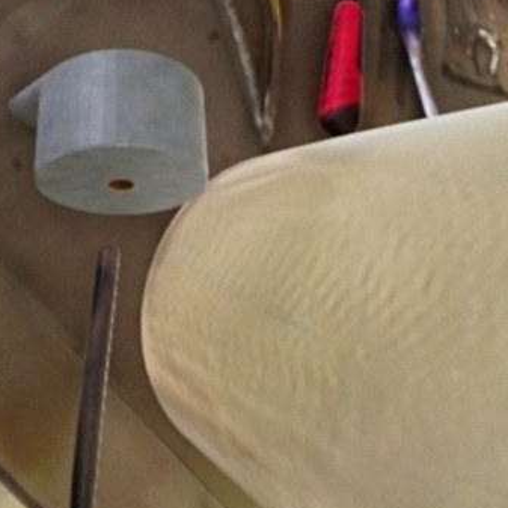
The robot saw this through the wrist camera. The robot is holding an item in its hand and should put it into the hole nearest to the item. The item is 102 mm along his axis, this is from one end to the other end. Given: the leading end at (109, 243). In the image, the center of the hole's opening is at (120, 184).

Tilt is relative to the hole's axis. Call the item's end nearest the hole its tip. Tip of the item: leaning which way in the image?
Right

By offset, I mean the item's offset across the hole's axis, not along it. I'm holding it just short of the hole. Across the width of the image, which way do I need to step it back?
To the right.

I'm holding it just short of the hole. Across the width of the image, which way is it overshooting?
To the left.

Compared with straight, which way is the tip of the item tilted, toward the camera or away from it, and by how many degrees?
Toward the camera, 14°

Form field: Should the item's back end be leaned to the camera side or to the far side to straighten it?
The back end should be leaned 14° to the camera side.

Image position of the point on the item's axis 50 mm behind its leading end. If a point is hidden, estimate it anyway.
(89, 458)

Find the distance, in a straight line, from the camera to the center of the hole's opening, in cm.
14.2 cm

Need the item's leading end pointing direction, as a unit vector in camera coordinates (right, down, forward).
[0.09, -0.99, 0.06]

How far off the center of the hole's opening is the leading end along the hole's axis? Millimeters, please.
15.2 mm

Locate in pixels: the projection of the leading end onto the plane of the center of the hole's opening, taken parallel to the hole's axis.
(110, 181)
